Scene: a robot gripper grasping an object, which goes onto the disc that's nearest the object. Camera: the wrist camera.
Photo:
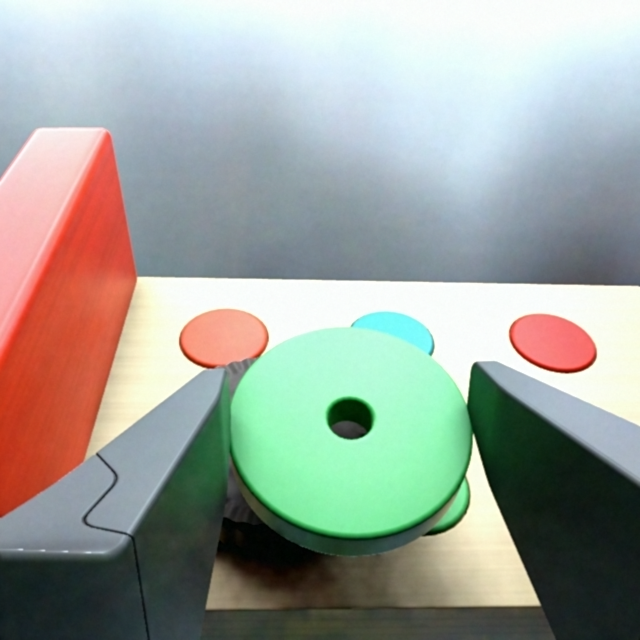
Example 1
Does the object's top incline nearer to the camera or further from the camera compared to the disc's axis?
nearer
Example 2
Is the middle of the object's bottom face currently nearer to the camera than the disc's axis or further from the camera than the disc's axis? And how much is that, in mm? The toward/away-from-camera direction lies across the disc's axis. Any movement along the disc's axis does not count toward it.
8.4 mm nearer
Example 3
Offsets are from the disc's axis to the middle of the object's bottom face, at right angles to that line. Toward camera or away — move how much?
8.4 mm away from the camera.
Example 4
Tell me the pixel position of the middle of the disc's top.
[270, 429]
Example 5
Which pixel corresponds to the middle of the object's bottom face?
[347, 441]
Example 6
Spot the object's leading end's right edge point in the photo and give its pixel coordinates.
[464, 446]
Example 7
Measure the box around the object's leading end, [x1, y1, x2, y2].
[230, 350, 464, 557]
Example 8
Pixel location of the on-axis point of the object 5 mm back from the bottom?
[349, 426]
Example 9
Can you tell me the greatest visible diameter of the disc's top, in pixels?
221
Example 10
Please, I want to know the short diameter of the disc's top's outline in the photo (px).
175
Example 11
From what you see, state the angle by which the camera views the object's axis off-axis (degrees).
31
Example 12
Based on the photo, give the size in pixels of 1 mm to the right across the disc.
4.9
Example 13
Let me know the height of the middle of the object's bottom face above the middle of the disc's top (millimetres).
8.4
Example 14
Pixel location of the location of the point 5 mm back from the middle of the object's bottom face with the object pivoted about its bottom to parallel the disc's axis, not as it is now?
[349, 424]
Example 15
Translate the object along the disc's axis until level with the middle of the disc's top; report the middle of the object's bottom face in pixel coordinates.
[344, 468]
